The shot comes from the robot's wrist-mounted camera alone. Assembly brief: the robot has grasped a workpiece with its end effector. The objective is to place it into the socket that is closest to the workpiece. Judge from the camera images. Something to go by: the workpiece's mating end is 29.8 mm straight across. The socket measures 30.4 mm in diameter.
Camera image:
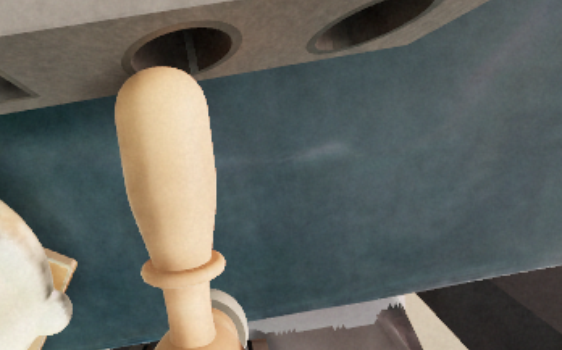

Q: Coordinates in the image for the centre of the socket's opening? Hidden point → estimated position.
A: (181, 56)
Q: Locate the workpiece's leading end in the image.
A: (155, 72)
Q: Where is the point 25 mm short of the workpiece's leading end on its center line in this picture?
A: (166, 148)
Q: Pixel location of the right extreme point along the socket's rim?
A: (231, 46)
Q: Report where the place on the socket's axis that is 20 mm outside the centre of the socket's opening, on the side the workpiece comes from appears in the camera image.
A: (193, 122)
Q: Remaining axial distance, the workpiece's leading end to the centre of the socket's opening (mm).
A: 0.8 mm
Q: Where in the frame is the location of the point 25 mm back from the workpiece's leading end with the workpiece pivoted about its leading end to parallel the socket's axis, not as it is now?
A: (170, 148)
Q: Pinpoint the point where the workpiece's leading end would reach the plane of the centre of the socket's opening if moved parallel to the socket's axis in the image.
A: (155, 69)
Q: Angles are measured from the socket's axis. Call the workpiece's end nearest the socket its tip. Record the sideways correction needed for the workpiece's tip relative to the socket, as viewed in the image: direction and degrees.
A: Left, 3.0°
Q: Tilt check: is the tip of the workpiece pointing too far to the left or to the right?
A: right
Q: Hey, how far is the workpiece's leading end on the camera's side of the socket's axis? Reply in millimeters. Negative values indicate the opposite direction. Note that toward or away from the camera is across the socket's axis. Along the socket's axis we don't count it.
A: -5.2
